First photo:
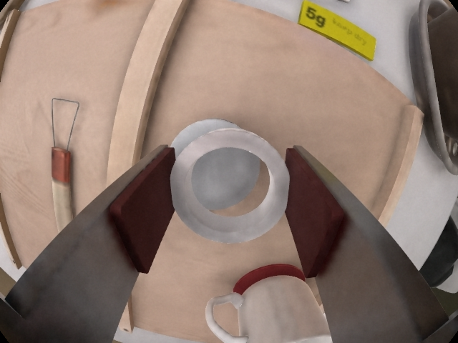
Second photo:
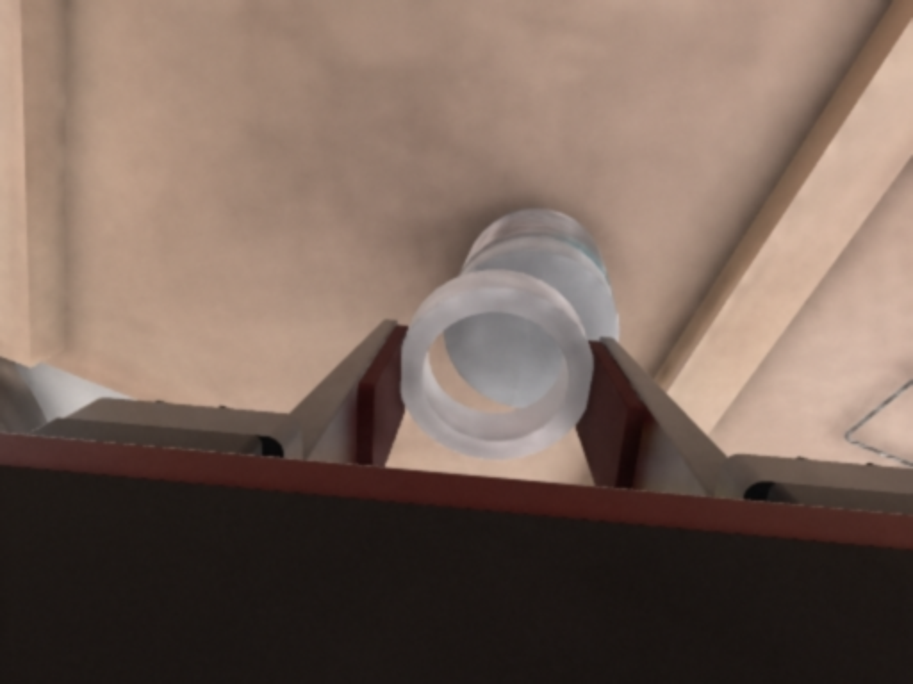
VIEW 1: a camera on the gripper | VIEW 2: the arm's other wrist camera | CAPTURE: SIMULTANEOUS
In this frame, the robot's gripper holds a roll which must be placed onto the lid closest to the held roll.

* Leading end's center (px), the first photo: (230, 181)
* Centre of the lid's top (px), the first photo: (212, 167)
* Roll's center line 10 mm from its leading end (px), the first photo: (229, 190)
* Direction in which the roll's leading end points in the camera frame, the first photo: [0.03, -0.28, 0.96]
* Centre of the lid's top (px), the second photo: (528, 335)
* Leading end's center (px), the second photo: (495, 355)
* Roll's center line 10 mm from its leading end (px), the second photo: (494, 374)
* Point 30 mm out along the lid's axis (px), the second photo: (524, 388)
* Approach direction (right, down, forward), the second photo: [0.15, -0.42, 0.90]
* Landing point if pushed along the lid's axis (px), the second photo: (500, 327)
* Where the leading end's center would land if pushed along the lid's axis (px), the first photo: (228, 170)
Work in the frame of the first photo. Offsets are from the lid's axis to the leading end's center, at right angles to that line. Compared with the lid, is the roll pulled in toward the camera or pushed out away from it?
Pushed out
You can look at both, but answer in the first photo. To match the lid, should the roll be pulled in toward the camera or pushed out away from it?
Pulled in
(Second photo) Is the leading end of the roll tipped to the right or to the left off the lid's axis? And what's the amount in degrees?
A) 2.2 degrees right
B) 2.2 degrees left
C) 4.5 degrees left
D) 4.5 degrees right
C
